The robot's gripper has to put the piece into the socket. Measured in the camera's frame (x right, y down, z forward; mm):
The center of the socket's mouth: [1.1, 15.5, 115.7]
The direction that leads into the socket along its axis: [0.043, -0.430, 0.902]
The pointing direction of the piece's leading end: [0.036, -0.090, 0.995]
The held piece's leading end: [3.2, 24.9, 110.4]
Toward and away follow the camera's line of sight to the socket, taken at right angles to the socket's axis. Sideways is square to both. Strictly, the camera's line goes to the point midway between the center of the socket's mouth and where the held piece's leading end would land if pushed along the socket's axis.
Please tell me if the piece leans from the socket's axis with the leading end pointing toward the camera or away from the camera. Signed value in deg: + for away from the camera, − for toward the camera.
20
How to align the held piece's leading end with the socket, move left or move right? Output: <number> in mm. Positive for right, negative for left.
-2.6
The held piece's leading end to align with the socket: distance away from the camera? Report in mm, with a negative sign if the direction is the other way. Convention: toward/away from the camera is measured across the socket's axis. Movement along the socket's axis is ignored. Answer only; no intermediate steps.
-6.1
